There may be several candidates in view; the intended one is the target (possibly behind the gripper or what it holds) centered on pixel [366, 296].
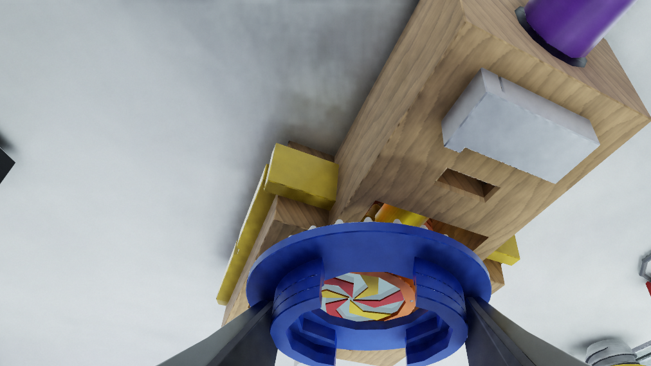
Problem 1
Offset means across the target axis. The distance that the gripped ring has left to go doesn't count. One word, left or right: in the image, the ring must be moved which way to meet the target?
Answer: left
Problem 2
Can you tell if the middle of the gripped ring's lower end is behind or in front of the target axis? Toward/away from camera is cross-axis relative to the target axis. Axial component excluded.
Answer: in front
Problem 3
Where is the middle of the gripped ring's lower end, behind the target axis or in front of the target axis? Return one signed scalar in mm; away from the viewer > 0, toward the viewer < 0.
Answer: -26.9
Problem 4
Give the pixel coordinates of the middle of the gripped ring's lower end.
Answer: (370, 282)
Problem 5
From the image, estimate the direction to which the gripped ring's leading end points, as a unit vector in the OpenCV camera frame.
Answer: [-0.02, -0.80, 0.61]
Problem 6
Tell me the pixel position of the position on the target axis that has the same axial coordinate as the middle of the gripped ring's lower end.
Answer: (365, 317)
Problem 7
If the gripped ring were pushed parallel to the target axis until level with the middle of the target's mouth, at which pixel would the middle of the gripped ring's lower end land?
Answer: (370, 259)
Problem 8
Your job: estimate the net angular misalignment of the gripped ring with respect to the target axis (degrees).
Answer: 0.9°
